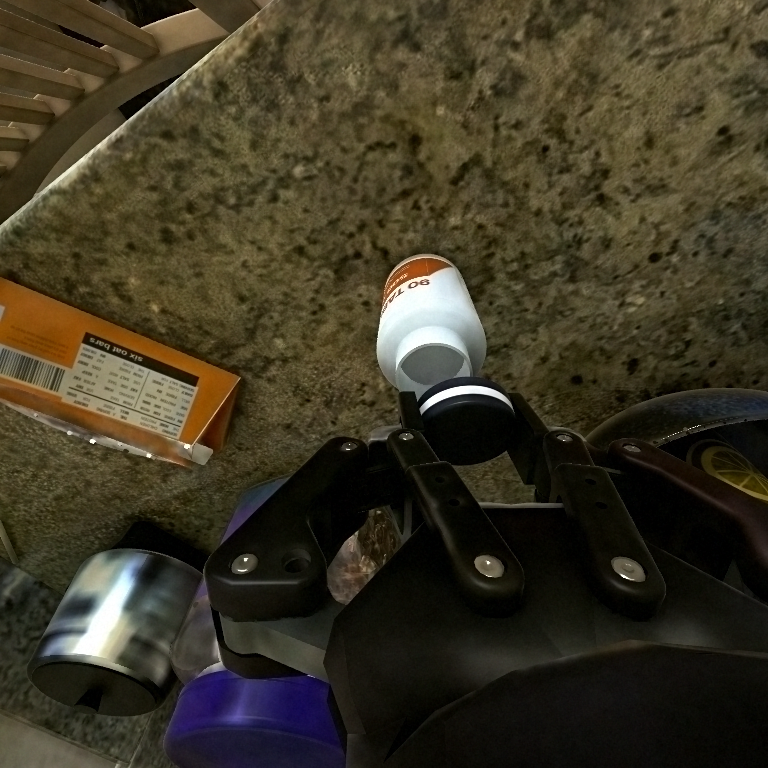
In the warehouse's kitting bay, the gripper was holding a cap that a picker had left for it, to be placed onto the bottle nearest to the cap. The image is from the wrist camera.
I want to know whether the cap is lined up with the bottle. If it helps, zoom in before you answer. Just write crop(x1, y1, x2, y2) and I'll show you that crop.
crop(360, 270, 600, 510)
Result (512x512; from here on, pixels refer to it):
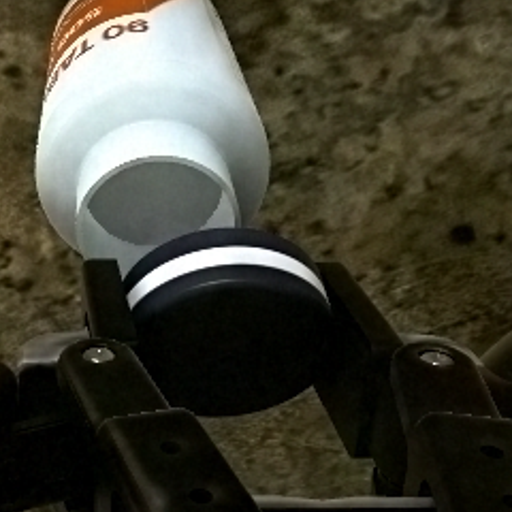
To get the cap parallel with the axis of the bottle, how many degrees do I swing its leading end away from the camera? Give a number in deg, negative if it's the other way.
12.1
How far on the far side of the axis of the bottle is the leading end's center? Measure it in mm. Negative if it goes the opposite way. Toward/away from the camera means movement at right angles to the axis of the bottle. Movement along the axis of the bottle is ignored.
15.6
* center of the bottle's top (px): (157, 229)
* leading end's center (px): (217, 300)
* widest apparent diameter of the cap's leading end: 206 px
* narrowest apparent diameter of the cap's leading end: 136 px
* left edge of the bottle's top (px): (77, 242)
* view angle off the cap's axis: 48.5°
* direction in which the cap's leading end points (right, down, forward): [0.00, -0.69, 0.72]
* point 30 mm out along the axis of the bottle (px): (168, 324)
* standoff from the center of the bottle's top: 4.2 mm
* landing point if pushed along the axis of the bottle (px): (215, 287)
